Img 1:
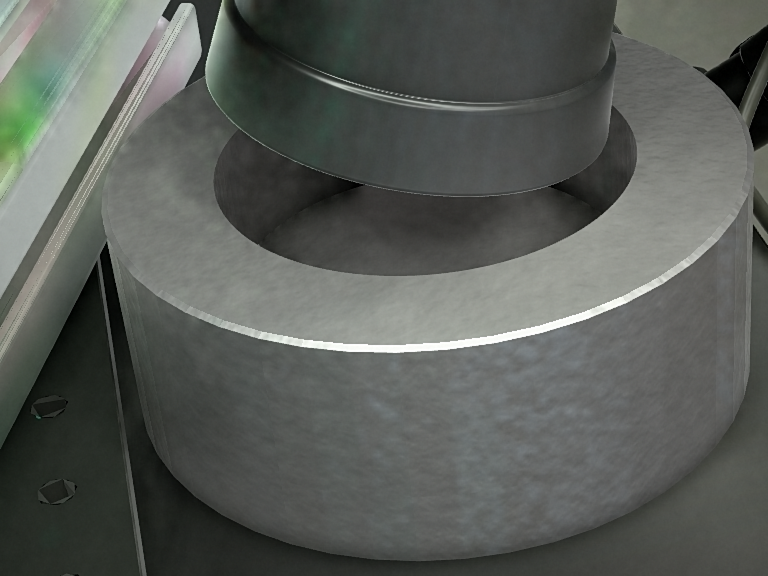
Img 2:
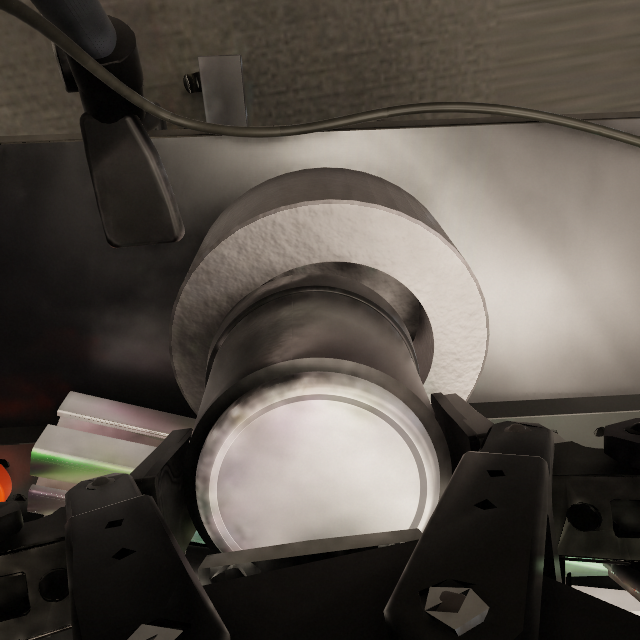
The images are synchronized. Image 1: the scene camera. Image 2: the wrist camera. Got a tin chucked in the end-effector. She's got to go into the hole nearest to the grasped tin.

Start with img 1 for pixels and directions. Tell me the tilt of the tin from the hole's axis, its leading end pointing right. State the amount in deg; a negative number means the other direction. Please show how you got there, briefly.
Leading end at [407, 96]
10 mm back along its center line: [416, 47]
If it were straight, that would be at [402, 48]
The difference has a component of 13.3 px right
At about 5.49 px/mm, that's 13.3 / 5.49 = 2.4 mm
Its back end leans asin(2.4 / 10) = 14° that way, so its leading end points left
Answer: -14
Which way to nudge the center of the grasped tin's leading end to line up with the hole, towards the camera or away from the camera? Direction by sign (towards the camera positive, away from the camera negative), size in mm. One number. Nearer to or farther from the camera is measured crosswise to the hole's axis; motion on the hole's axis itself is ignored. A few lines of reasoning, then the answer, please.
Img 1: leading end at [407, 96], hole at [423, 156]
Img 2: leading end at [312, 374], hole at [330, 357]
Let g be the gap along the axis, d the offset away from img 1's camera, and s the offset to the right in img 1
s ≈ -2.0 mm
In img 1 it looks 11.3 mm out along the axis: 0.86 g + 0.5 d = 11.3
In img 2 it looks -7.0 mm across the axis (right is positive): -0.98 d + 0.2 s = -7.0
Solving: g = 9.2 mm, d = 6.7 mm
Answer: 6.7
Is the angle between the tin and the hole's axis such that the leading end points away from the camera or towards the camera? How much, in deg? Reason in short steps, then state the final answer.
If it were straight, the tin would be seen about 62° from end-on
It's seen about 65° from end-on
Its back end leans 65 - 62 = 3° away from the camera, so its leading end points towards the camera
Answer: 3° towards
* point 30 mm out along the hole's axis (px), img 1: [410, 9]
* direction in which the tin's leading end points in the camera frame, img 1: [-0.15, 0.84, 0.52]
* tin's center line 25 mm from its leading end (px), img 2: [312, 403]
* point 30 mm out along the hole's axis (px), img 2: [334, 408]
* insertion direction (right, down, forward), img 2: [-0.03, -0.49, 0.87]
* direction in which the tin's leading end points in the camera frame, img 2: [-0.02, -0.26, 0.96]
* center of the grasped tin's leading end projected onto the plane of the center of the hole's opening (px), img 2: [311, 360]
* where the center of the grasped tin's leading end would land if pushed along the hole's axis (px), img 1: [411, 139]
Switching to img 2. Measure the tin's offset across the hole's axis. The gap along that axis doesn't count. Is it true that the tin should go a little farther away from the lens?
No
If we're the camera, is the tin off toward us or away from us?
away from us
